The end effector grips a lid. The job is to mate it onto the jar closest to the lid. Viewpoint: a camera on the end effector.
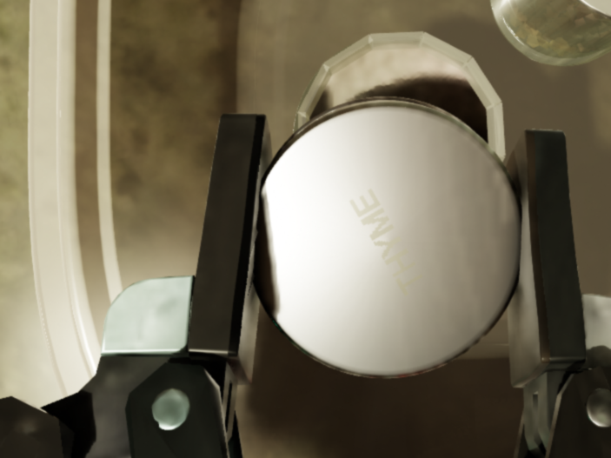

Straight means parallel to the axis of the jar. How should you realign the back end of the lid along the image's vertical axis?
Tilt it up

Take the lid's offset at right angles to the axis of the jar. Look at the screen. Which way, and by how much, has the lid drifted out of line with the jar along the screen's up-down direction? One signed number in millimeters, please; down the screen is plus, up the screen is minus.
+16.1 mm

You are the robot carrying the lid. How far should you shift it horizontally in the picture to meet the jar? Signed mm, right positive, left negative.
+3.0 mm
